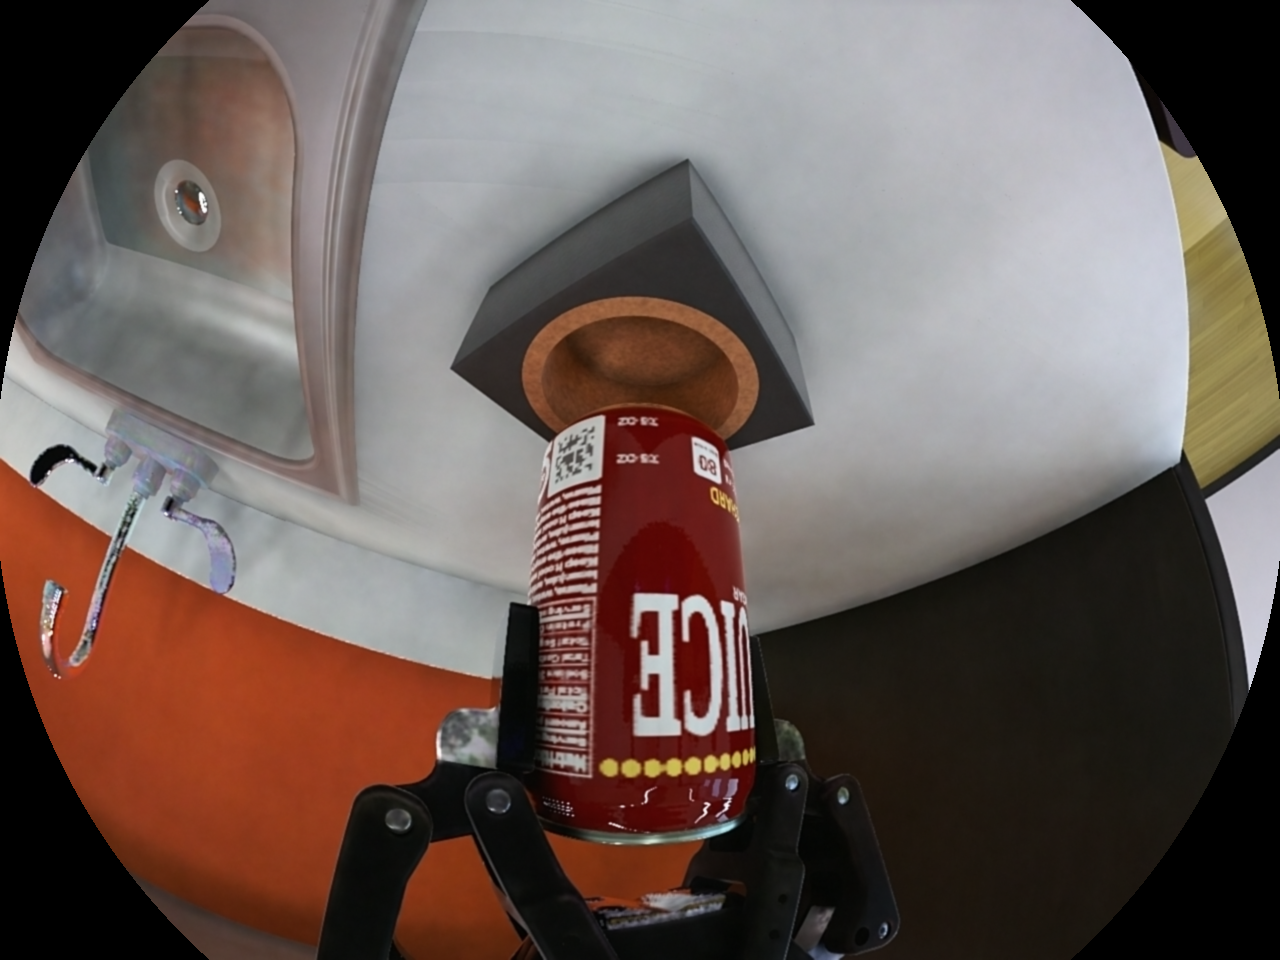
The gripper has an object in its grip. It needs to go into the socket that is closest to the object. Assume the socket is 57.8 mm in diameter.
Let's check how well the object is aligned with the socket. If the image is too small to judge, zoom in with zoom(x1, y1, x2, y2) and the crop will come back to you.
zoom(310, 180, 1010, 880)
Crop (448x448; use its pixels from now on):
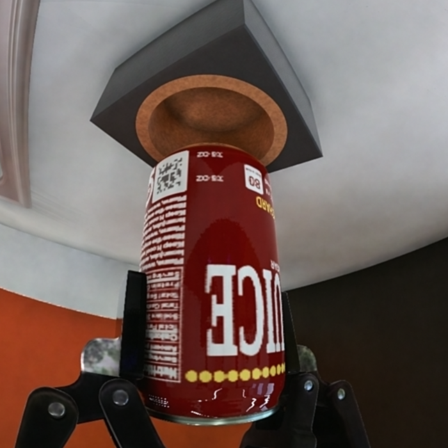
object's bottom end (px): [209, 173]
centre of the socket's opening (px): [210, 137]
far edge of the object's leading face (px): [207, 198]
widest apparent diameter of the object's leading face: 101 px
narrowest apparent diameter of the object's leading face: 57 px
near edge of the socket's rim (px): [214, 87]
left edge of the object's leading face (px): [159, 172]
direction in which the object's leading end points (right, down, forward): [0.00, -0.86, 0.50]
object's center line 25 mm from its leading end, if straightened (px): [206, 220]
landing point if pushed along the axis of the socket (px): [210, 160]
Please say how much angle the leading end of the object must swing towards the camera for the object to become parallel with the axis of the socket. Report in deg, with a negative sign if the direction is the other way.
-1
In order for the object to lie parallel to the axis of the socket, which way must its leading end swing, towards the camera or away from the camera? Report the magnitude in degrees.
1 deg away
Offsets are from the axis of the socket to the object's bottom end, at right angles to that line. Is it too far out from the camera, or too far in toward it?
Too far out from the camera, 17.3 mm.
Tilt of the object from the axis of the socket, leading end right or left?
left
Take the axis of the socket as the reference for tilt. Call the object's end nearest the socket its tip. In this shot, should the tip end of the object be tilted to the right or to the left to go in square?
It should be tilted to the right.
